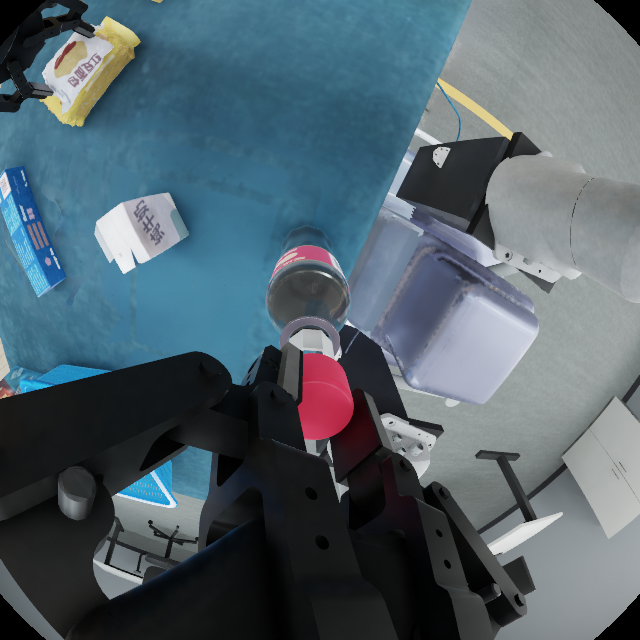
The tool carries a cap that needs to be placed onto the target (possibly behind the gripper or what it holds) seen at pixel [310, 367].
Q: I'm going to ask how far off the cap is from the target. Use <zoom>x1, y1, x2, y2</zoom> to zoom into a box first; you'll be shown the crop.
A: <zoom>240, 300, 410, 470</zoom>
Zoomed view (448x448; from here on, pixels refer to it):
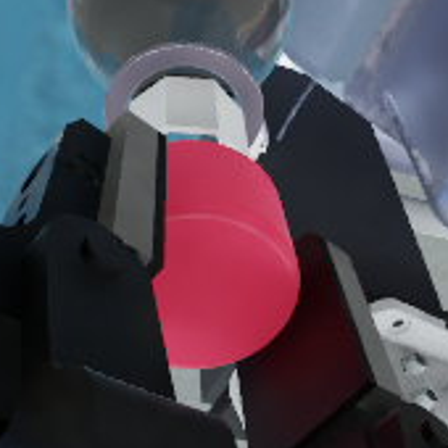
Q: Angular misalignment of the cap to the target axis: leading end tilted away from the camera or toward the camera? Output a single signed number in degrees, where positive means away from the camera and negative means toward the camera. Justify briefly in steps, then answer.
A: Leading end at (190, 222)
20 mm back along its center line: (195, 295)
If it were straight, that would be at (194, 313)
The difference has a component of 16.0 px toward the camera
At about 4.68 px/mm, that's 16.0 / 4.68 = 3.4 mm
Its tail end leans asin(3.4 / 20) = 10° that way, so its leading end points away from the camera
=> 10
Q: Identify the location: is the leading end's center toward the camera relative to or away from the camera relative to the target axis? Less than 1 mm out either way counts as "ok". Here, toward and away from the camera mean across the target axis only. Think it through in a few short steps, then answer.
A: Leading end at (190, 222), target at (186, 177)
Gap along the axis ≈ 19.9 mm
Pushed straight on, it lands at (187, 151)
Its miss has a component of 25.8 px toward the camera
Scale that way ≈ 4.27 px/mm
Offset = 25.8 / 4.27 = 6.0 mm
=> toward
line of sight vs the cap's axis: 31°
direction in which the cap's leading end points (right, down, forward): [-0.06, -0.32, 0.95]
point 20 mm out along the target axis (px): (188, 249)
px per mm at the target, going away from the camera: 4.2
